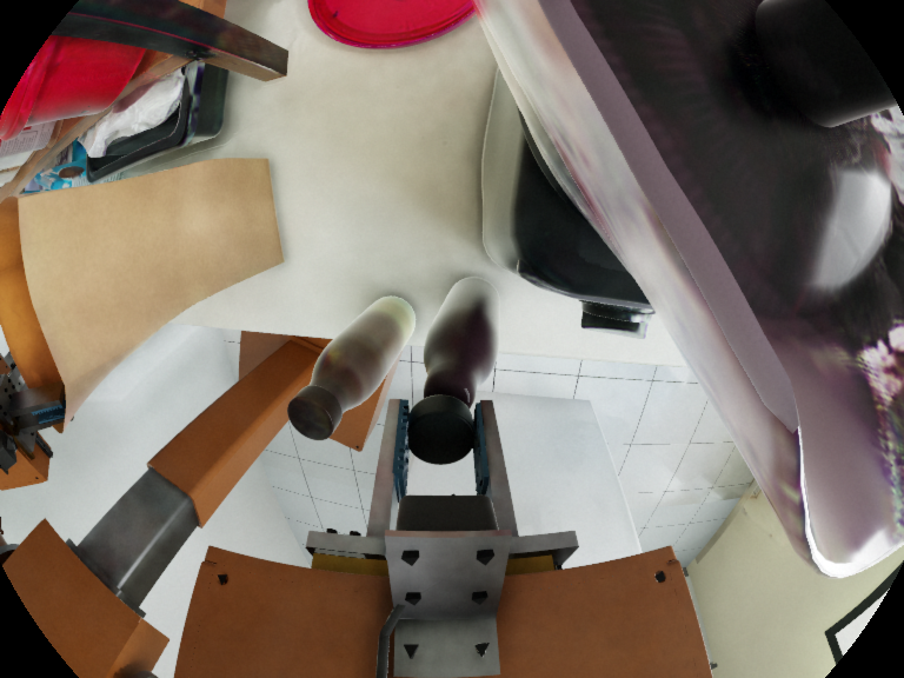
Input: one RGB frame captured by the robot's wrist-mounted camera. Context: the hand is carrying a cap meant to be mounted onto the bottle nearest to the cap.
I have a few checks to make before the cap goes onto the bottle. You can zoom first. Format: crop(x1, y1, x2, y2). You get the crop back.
crop(390, 340, 510, 460)
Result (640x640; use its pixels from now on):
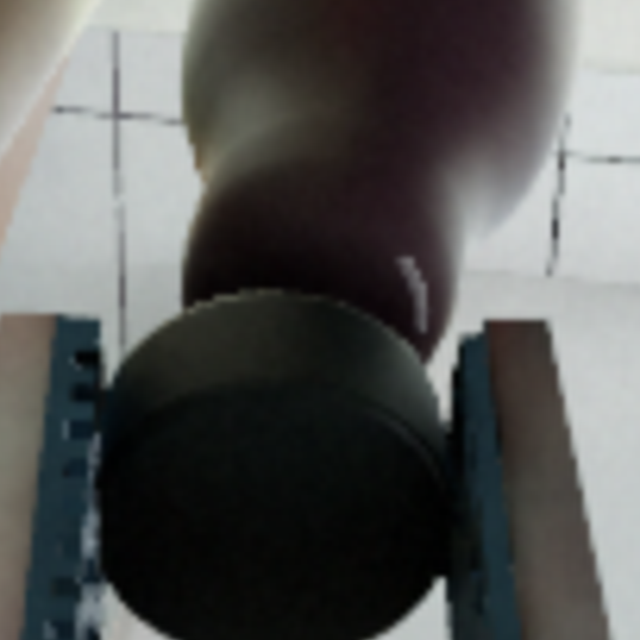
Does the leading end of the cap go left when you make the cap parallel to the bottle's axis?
No
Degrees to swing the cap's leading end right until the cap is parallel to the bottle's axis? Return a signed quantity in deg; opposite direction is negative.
9
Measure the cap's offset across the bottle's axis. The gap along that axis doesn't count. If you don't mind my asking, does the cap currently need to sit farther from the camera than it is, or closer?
closer
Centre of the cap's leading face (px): (271, 434)
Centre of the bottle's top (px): (306, 327)
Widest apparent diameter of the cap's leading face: 343 px
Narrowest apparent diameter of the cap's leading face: 275 px
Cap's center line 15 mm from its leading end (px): (272, 536)
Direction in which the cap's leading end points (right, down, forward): [-0.04, -0.38, 0.92]
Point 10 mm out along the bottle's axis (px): (290, 388)
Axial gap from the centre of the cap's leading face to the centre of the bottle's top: 8.5 mm
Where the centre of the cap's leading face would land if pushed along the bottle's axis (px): (285, 381)
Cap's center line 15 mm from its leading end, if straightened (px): (242, 537)
